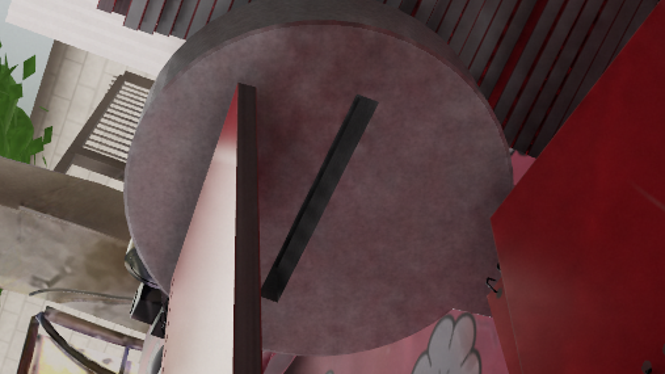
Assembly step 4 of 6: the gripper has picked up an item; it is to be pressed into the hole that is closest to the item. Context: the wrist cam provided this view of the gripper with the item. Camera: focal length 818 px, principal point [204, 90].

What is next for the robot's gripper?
Tilt the item's rear end 6° toward the viewer, pivoting on its leading end. Roll it 5° clockwise, as seen from its rear end. Shift the item 33.4 mm to the right and 8.2 mm away from the viewer. Then slide it straight in.
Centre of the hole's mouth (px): [314, 204]
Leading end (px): [210, 190]
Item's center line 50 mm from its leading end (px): [203, 303]
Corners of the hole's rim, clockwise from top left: [356, 93], [379, 102], [277, 302], [257, 295]
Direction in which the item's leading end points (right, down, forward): [0.04, -0.49, 0.87]
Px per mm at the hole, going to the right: 3.1
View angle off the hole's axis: 31°
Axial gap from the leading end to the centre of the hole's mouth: 6.2 mm
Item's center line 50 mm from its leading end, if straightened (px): [198, 287]
